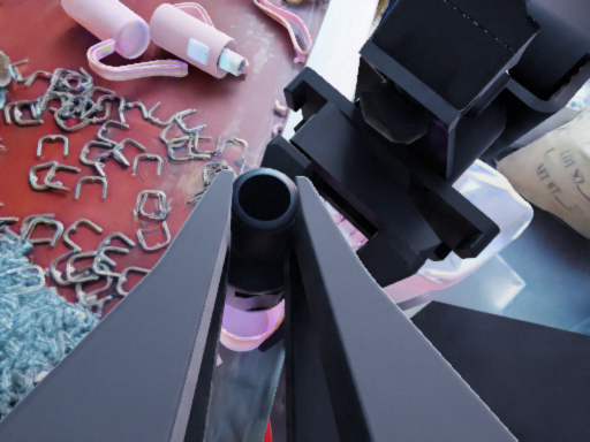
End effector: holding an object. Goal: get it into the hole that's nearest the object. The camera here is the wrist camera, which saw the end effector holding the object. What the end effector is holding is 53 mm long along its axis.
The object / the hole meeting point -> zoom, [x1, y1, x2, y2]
[120, 100, 380, 360]
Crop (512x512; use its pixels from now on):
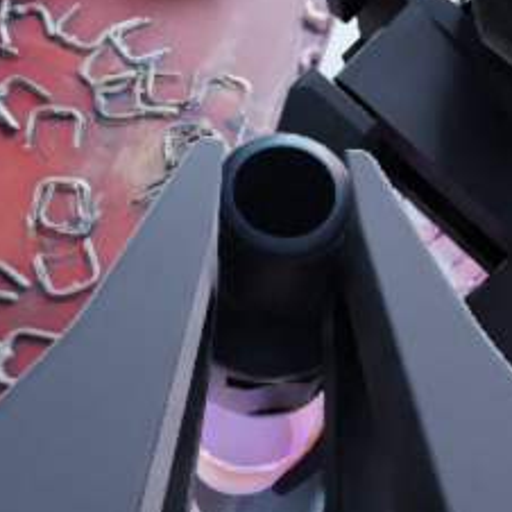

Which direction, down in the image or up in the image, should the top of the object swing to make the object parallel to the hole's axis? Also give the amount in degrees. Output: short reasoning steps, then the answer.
Bottom at (260, 338)
50 mm back along its center line: (282, 202)
If it were straight, that would be at (289, 210)
The difference has a component of 7.4 px up in the image
At about 8.68 px/mm, that's 7.4 / 8.68 = 0.9 mm
Its top leans asin(0.9 / 50) = 1° that way, so its bottom points down in the image
Answer: down, 1°

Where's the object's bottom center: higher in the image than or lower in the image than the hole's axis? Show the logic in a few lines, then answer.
Bottom at (260, 338), hole at (252, 396)
Gap along the axis ≈ 31.3 mm
Pushed straight in, it lands at (251, 378)
Its miss has a component of 18.6 px up in the image
Scale that way ≈ 4.85 px/mm
Offset = 18.6 / 4.85 = 3.8 mm
Answer: higher

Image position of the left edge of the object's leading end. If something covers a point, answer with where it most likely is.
(177, 334)

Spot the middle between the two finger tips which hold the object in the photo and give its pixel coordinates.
(280, 180)

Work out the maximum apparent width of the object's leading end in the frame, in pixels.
164 px

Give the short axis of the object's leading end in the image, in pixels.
158 px

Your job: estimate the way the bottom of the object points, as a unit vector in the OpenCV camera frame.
[-0.15, 0.41, 0.90]

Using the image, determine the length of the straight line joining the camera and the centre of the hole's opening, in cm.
15.0 cm
